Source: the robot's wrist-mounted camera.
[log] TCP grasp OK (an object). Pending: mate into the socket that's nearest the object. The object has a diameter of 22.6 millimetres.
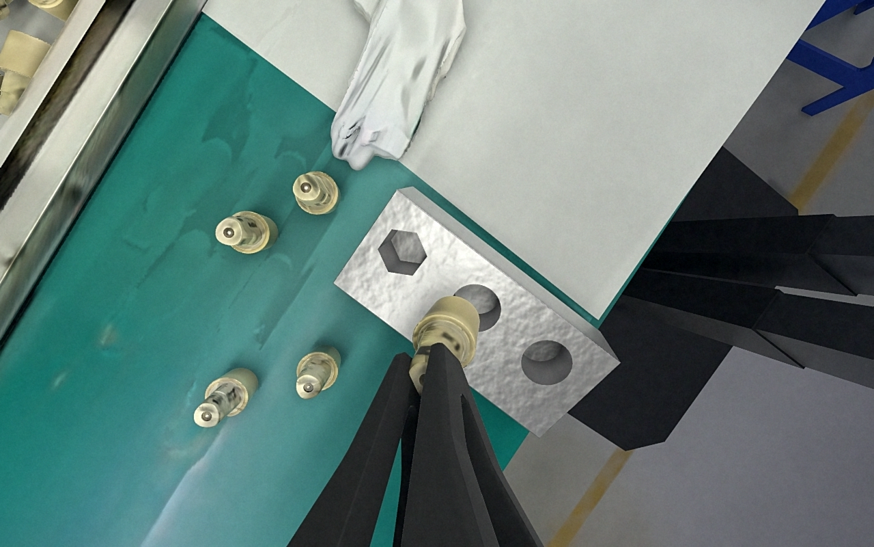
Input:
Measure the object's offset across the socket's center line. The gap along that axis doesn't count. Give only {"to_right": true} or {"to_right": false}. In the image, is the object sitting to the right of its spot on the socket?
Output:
{"to_right": false}
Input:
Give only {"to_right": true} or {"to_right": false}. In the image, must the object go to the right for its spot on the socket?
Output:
{"to_right": true}
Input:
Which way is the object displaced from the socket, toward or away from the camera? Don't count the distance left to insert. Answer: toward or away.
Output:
toward
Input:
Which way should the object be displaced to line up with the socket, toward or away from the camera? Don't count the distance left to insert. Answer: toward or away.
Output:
away
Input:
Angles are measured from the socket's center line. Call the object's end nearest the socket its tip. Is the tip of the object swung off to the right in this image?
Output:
Yes.
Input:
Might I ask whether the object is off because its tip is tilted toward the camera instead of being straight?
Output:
Yes
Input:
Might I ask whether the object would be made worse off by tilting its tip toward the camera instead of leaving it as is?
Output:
Yes
